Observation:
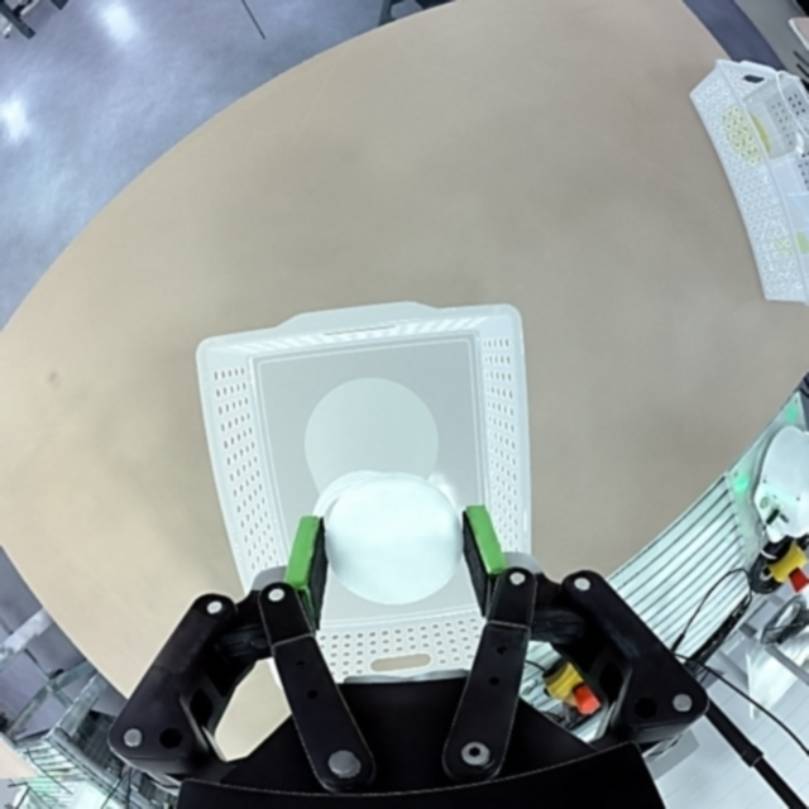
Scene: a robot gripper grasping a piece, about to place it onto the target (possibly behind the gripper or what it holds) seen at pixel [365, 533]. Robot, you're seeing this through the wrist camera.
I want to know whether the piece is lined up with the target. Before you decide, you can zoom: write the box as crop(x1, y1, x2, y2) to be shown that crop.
crop(170, 390, 500, 720)
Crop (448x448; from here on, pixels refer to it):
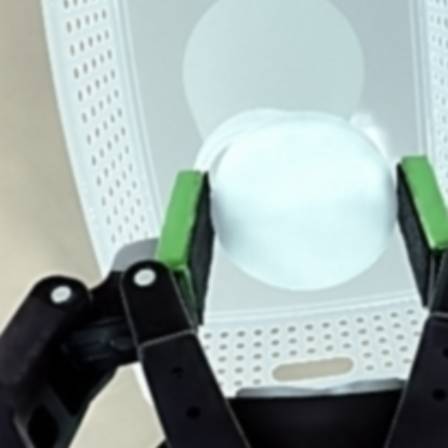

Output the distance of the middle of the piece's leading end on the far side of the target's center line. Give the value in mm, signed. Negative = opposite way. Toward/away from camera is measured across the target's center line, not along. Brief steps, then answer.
Leading end at (303, 194), target at (265, 194)
Gap along the axis ≈ 1.1 mm
Pushed straight on, it lands at (303, 192)
Its miss has a component of 1.0 px nearer to the camera
Scale that way ≈ 2.99 px/mm
Offset = 1.0 / 2.99 = 0.3 mm
Answer: -0.3

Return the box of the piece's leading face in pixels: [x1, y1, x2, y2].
[215, 109, 391, 268]

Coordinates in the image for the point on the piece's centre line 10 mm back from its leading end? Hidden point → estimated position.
(304, 209)

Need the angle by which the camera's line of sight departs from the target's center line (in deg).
26°
